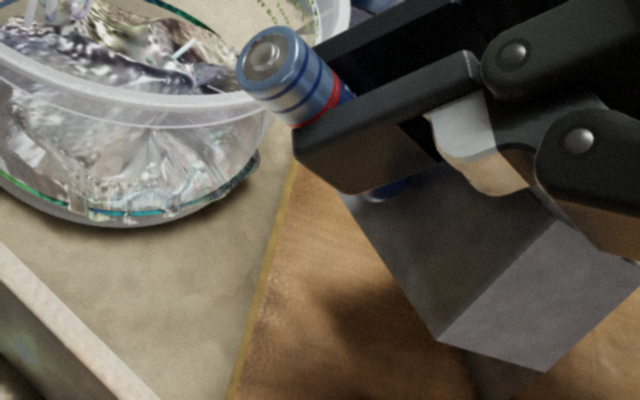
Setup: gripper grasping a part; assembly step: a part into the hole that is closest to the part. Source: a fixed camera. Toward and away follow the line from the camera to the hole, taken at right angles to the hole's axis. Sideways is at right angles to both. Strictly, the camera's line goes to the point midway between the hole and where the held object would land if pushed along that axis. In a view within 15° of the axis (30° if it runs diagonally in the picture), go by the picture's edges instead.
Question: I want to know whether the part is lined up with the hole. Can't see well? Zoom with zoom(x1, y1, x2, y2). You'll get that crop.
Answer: zoom(160, 20, 450, 310)
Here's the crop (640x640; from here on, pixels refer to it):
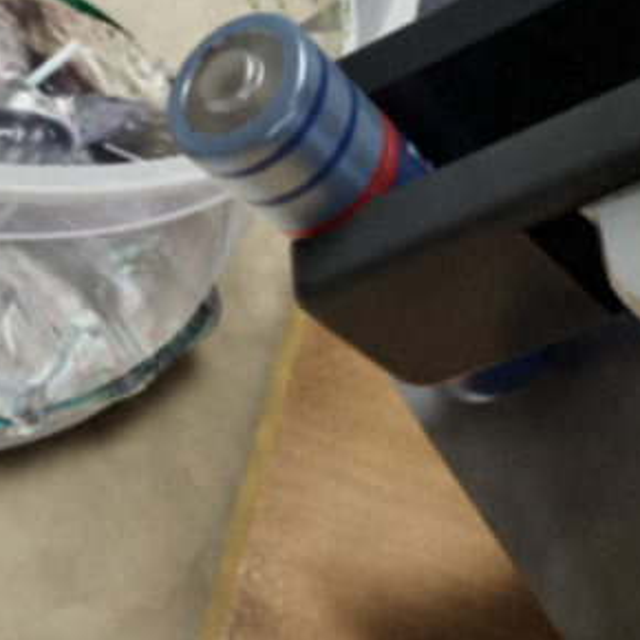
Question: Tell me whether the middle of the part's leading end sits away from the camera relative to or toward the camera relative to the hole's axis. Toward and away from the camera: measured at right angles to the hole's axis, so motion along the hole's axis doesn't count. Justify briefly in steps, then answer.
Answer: Leading end at (503, 336), hole at (490, 334)
Gap along the axis ≈ 2.5 mm
Pushed straight in, it lands at (517, 344)
Its miss has a component of 28.8 px toward the camera
Scale that way ≈ 6.86 px/mm
Offset = 28.8 / 6.86 = 4.2 mm
=> Toward
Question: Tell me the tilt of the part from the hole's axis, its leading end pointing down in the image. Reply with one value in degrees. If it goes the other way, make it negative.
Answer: 9
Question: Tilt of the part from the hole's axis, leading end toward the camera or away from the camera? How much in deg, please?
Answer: Away, 8°
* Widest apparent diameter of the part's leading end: 134 px
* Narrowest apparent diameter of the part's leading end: 106 px
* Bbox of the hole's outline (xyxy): [436, 268, 547, 402]
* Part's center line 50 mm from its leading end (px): (226, 77)
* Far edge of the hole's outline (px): (446, 312)
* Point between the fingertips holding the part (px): (350, 242)
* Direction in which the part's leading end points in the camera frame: [0.51, 0.38, 0.77]
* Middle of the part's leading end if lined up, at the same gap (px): (475, 327)
